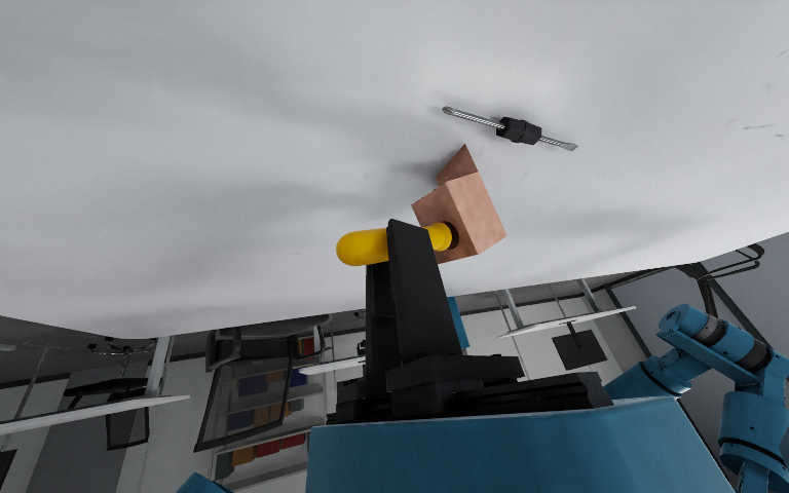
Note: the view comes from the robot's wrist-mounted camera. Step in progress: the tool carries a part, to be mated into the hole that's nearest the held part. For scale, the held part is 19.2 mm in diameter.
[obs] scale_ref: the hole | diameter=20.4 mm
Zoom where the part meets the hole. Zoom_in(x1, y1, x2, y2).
zoom_in(350, 180, 500, 330)
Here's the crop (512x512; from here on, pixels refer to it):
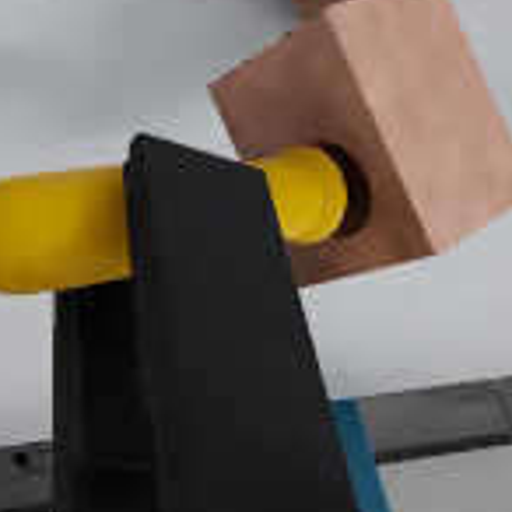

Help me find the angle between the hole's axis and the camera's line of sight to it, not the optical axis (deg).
44°

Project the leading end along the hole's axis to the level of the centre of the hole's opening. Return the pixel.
(319, 188)

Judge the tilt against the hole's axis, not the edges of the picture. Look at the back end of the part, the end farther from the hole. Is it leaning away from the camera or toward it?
Toward it

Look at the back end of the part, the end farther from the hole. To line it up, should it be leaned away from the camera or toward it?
Away

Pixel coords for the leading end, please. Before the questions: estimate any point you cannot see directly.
(309, 193)

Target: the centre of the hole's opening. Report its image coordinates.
(329, 189)

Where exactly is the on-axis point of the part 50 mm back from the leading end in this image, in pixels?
(108, 222)

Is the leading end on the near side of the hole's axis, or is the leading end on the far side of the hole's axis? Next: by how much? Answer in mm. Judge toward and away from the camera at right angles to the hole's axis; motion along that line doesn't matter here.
far side, 2.1 mm

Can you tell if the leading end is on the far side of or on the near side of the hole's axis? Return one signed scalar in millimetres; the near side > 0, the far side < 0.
-2.1

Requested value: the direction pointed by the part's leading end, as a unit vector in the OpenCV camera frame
[0.76, -0.12, 0.64]

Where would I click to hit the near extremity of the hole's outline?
(364, 172)

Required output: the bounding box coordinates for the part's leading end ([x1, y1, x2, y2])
[272, 145, 349, 241]

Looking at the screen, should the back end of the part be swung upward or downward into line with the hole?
downward

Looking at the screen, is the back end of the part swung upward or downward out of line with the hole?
upward

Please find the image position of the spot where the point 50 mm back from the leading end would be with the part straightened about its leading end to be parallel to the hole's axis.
(111, 292)
